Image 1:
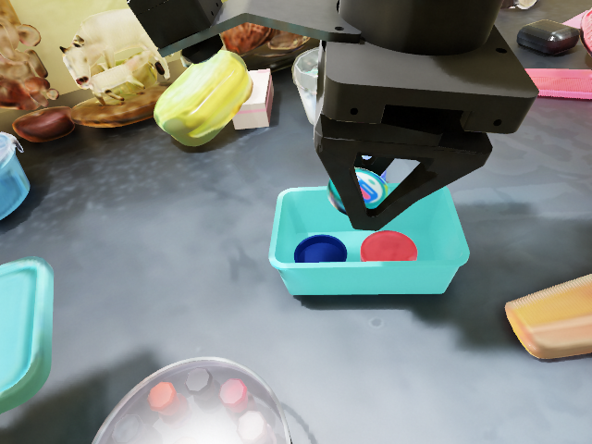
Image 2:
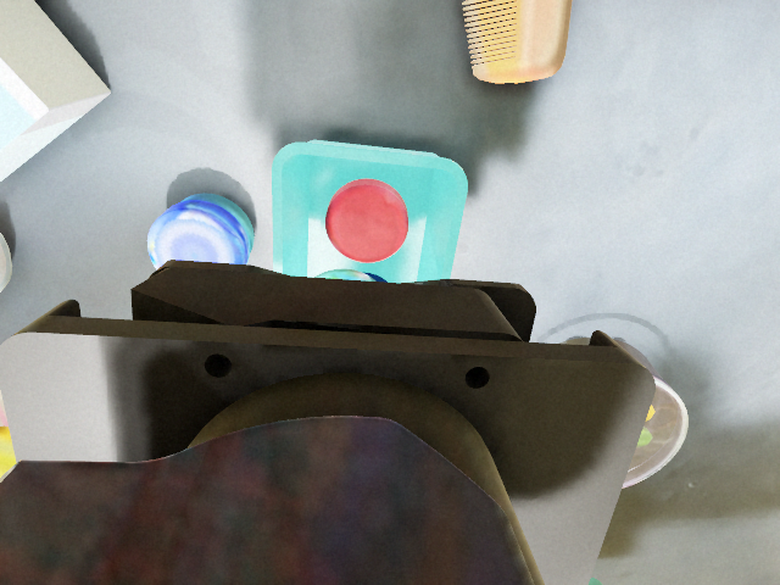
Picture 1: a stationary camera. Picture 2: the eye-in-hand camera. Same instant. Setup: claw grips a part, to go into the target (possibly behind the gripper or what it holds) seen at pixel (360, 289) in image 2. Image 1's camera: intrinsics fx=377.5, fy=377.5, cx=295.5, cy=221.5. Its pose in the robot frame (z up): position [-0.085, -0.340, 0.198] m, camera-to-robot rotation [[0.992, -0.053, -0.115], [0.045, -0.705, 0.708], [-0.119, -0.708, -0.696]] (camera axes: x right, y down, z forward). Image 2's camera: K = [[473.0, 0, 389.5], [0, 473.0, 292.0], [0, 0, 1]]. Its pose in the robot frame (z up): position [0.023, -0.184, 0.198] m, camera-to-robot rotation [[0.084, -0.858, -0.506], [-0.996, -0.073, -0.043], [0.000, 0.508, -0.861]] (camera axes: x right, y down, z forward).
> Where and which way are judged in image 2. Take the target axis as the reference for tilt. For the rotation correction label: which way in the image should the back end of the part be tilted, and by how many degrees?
Left, 3°
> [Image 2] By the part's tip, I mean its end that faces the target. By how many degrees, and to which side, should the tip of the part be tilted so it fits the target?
3° to the right
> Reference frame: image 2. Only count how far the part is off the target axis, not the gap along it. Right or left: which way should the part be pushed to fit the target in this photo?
It should be pushed to the right.
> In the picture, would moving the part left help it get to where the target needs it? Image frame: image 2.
No
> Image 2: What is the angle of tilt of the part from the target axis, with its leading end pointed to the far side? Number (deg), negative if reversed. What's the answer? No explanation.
16
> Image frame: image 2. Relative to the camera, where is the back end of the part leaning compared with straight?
Toward the camera
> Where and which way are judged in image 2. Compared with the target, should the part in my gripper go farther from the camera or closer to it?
It should go closer to the camera.
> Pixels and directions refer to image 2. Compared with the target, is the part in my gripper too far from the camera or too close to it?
It's too far from the camera.
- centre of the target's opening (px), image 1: (363, 221)
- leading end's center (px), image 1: (357, 195)
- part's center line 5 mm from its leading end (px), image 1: (359, 189)
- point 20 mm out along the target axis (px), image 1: (363, 196)
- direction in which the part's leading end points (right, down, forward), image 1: [-0.15, 0.65, 0.75]
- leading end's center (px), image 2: (343, 317)
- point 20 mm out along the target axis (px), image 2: (357, 318)
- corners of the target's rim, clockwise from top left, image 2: (281, 151), (461, 171), (419, 392), (283, 381)
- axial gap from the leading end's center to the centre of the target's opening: 15.9 mm
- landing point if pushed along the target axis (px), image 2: (346, 294)
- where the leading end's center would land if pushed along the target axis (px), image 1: (357, 215)
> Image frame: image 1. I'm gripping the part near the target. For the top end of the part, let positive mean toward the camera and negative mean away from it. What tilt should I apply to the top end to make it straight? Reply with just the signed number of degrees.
-3
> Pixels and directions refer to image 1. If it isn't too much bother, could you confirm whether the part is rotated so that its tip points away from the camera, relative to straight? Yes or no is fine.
Yes
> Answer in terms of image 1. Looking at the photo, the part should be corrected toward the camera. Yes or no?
Yes
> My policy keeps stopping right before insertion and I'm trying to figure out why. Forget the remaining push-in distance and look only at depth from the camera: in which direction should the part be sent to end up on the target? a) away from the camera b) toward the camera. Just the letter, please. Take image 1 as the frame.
b
